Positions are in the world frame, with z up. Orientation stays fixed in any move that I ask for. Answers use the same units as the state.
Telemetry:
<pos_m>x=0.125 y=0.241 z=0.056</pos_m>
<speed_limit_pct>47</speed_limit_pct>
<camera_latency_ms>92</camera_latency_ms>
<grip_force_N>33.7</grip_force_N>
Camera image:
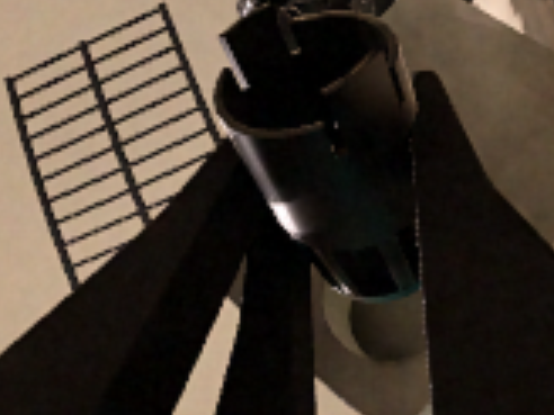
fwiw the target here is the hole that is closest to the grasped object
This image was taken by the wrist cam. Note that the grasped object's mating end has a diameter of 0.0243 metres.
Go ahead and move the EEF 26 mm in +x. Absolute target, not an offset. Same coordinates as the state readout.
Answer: x=0.151 y=0.241 z=0.056
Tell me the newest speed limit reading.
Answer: 47%
